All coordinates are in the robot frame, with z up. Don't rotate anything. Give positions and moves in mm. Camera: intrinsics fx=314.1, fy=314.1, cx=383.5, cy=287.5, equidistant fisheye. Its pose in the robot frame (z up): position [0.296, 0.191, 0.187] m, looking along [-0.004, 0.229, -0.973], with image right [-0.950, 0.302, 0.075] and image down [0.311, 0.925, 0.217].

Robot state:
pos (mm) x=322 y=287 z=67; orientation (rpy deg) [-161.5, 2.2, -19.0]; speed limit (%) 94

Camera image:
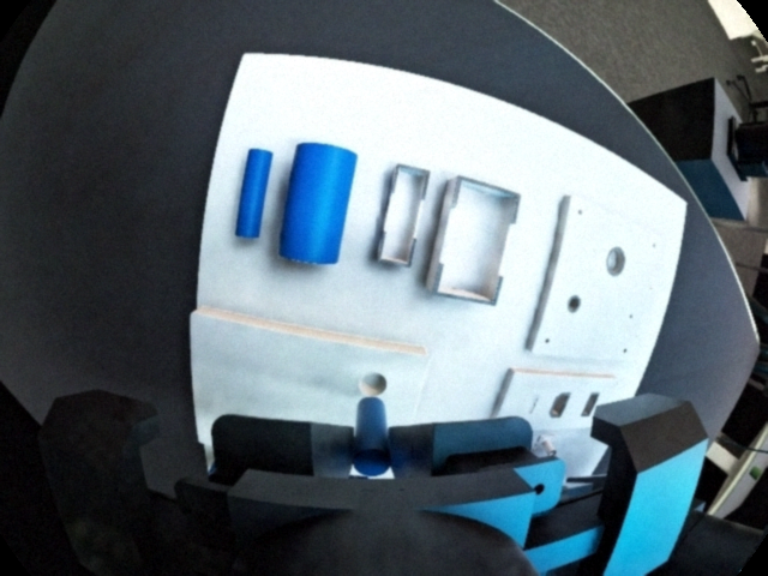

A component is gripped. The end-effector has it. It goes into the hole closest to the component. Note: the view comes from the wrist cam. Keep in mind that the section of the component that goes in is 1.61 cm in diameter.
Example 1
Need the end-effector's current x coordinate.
322
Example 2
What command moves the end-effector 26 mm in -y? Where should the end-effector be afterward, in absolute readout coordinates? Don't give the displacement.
x=322 y=261 z=67
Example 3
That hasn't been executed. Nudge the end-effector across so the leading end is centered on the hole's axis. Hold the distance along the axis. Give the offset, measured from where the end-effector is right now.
x=-3 y=-4 z=0
